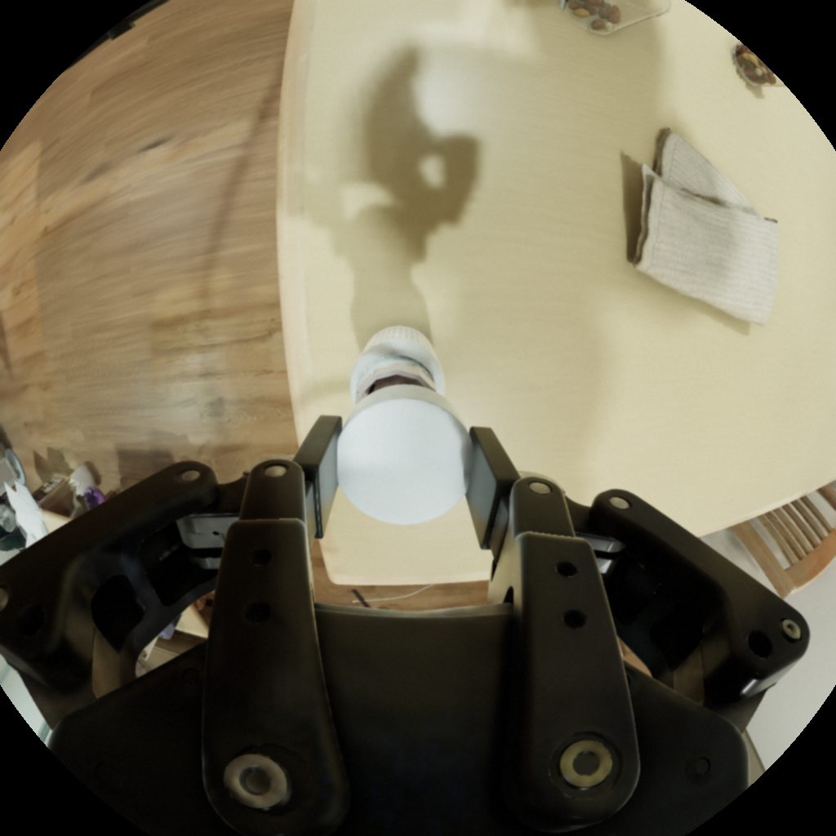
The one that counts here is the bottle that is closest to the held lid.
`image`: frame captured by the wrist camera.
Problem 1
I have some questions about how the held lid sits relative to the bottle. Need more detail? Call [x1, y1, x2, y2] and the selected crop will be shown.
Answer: [350, 330, 560, 540]
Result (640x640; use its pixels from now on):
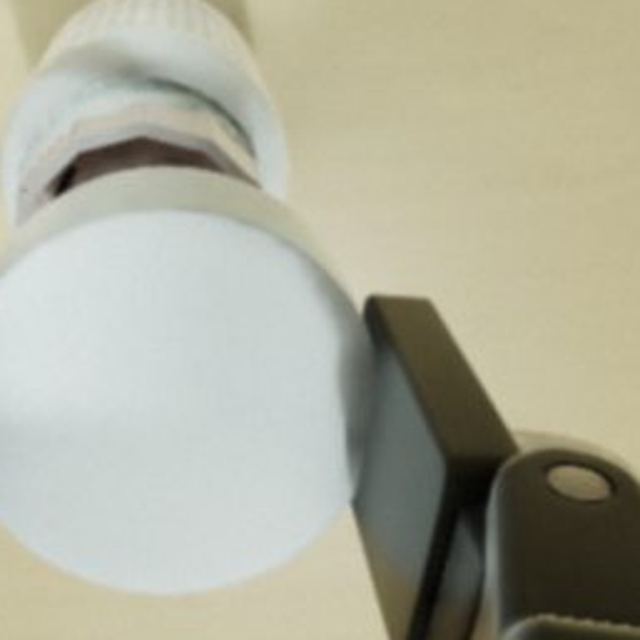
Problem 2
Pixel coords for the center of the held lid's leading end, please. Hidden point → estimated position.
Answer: [166, 354]
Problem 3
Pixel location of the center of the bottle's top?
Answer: [143, 252]
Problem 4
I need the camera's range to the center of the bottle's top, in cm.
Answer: 14.7 cm
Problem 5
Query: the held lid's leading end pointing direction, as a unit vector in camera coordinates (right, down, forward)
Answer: [-0.03, -0.32, 0.95]
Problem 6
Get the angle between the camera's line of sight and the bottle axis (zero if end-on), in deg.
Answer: 22.0°
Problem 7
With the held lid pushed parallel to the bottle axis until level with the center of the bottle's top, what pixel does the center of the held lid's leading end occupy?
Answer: [166, 253]
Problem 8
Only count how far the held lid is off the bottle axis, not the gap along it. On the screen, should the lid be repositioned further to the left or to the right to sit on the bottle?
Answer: It should be repositioned further to the left.
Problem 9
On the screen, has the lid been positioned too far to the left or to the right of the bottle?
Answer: It has been positioned too far to the right.
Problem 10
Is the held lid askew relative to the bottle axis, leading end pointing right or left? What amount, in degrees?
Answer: right, 0.5°
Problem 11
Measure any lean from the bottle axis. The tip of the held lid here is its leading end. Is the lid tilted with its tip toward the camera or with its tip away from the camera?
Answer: It's tilted 4.3° with its tip away from the camera.
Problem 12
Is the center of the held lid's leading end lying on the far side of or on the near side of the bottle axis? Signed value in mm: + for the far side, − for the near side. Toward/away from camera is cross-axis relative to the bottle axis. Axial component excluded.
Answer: 0
